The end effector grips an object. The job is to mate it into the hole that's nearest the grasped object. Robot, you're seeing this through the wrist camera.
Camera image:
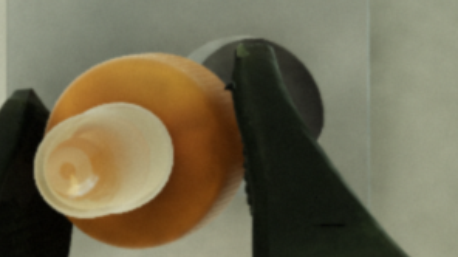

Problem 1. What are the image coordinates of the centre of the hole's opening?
(241, 116)

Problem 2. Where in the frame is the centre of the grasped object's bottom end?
(156, 145)

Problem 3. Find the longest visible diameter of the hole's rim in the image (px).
163 px

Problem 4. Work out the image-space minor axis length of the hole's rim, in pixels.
158 px

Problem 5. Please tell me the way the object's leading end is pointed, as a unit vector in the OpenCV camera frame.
[0.27, 0.10, 0.96]

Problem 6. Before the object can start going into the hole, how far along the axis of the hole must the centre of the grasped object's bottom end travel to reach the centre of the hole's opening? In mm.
Hard to tell from nearly end-on: about 23 to 40 mm. A side view would help.

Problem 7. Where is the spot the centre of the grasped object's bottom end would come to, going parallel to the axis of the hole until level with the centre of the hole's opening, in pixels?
(184, 130)

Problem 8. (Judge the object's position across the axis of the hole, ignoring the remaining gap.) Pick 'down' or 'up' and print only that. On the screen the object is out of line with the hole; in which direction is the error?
down

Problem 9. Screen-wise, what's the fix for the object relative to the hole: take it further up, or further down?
Take it further up on the screen.

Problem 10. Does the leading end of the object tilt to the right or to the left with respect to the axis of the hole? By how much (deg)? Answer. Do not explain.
Right, 1°

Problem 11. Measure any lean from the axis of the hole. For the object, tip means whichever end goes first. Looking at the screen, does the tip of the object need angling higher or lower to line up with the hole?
Higher

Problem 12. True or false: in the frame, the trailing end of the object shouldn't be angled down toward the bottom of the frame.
False

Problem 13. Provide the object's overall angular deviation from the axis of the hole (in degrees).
5°
